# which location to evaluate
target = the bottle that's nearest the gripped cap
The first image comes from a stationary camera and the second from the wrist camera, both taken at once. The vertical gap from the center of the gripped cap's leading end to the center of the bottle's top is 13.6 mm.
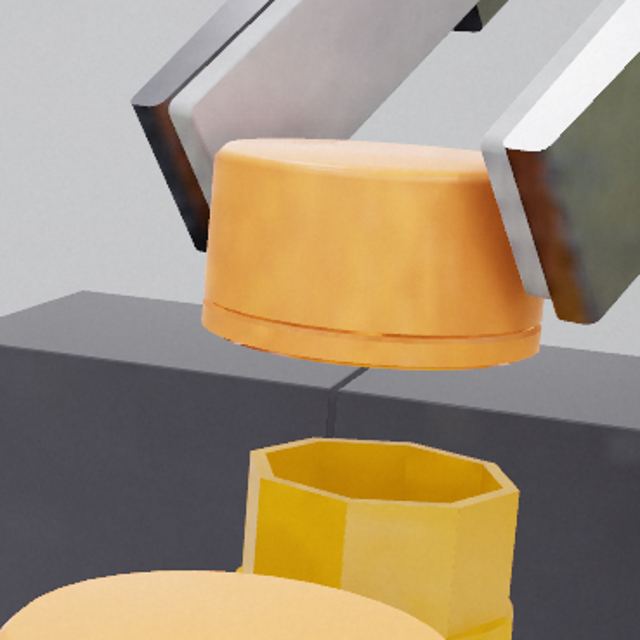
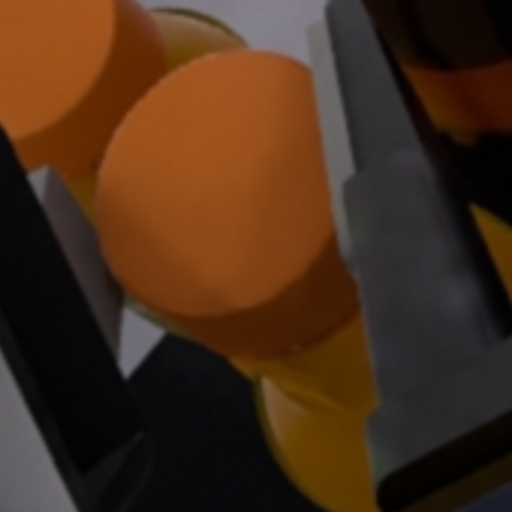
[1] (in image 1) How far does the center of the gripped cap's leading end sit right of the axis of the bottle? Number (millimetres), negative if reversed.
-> -2.3

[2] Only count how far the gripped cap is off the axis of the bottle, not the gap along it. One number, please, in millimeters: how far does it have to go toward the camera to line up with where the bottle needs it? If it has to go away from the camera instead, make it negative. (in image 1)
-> -2.1 mm
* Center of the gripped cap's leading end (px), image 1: (368, 337)
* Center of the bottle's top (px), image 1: (381, 470)
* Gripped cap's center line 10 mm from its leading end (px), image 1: (376, 234)
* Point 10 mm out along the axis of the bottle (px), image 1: (389, 371)
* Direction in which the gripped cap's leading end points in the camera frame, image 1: [-0.06, 0.98, 0.18]
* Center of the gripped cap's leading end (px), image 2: (276, 224)
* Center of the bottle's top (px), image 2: (317, 280)
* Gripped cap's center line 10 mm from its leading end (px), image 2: (245, 198)
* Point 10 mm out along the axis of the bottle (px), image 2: (290, 258)
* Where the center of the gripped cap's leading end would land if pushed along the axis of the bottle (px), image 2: (313, 257)
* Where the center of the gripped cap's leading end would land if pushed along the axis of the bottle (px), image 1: (357, 473)

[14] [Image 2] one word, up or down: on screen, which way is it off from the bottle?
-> up

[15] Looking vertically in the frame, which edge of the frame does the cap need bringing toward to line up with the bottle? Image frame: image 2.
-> The bottom edge
